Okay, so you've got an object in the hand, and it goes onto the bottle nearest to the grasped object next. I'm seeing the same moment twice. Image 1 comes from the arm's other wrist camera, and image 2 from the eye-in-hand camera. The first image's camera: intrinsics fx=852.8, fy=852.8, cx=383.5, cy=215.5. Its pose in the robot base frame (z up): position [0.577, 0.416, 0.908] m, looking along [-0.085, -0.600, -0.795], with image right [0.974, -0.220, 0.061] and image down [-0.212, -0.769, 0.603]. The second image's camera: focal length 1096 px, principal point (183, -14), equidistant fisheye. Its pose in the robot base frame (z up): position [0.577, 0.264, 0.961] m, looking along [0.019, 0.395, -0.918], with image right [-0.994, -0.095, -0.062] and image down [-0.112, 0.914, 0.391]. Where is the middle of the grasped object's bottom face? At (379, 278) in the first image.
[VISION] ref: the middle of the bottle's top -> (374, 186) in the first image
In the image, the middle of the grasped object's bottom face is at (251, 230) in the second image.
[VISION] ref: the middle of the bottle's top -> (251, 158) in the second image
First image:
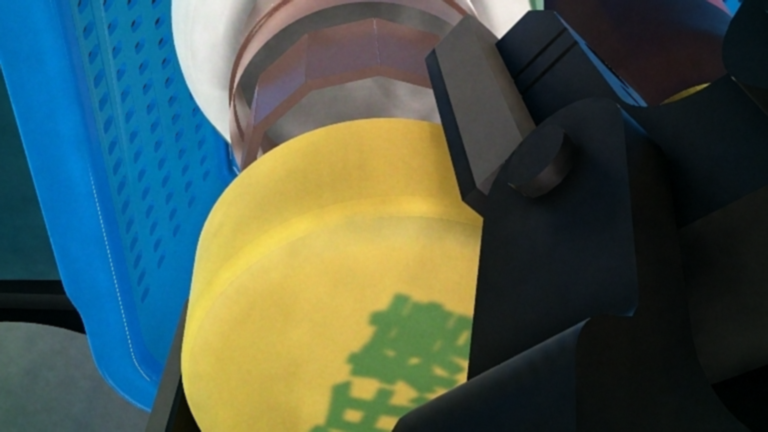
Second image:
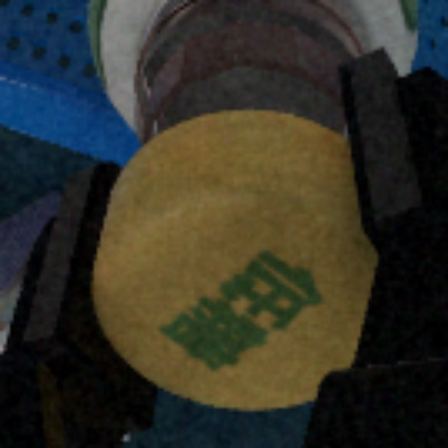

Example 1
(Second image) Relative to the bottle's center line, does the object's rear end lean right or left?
left
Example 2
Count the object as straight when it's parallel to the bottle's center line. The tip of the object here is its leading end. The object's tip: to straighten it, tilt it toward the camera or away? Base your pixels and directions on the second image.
Away, by 3°.
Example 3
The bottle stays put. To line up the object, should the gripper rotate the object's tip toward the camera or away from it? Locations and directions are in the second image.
Rotate the tip 3° away from the camera.
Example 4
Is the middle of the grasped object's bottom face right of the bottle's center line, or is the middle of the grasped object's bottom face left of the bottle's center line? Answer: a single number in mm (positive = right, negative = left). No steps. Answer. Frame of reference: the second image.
0
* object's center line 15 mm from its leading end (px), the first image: (391, 373)
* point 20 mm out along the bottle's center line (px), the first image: (383, 290)
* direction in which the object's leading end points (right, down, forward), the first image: [-0.08, -0.56, 0.83]
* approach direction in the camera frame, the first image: [-0.06, -0.60, 0.80]
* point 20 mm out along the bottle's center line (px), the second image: (250, 234)
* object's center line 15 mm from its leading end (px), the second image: (246, 302)
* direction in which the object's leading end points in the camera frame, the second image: [0.10, -0.43, 0.90]
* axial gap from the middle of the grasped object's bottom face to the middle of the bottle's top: 18 mm
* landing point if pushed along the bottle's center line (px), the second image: (252, 161)
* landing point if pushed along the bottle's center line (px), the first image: (371, 184)
